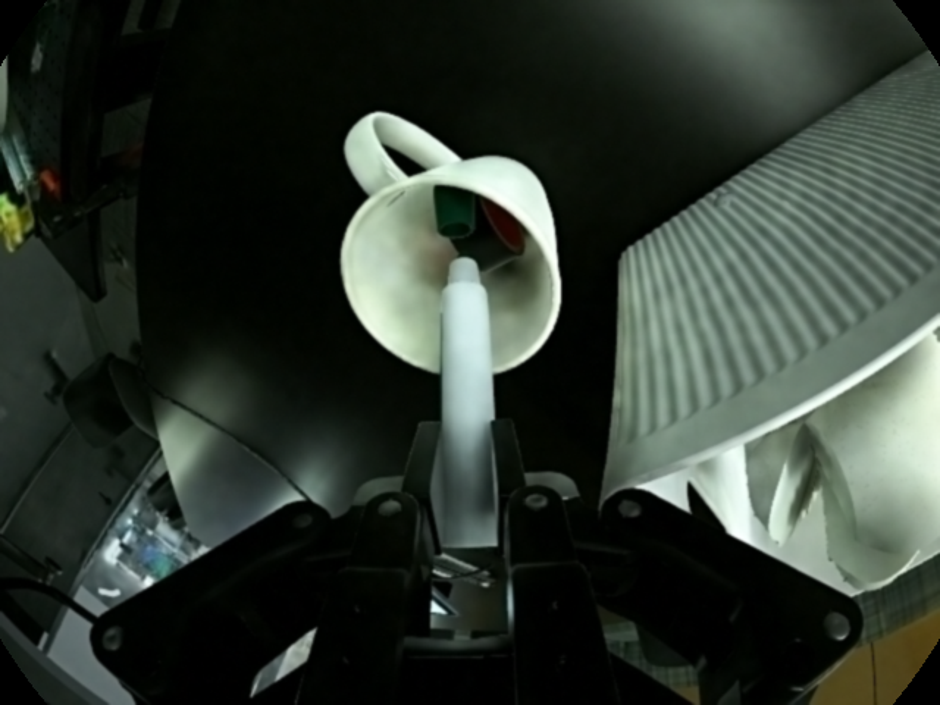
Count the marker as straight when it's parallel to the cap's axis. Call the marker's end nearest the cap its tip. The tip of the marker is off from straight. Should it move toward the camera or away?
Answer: toward

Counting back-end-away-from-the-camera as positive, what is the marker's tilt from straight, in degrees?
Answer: -17 degrees

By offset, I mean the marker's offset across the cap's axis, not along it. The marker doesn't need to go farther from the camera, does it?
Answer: Yes, it does.

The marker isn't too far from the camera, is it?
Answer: No, it isn't.

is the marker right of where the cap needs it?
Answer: yes

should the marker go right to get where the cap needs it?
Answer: no

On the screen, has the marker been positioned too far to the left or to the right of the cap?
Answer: It has been positioned too far to the right.
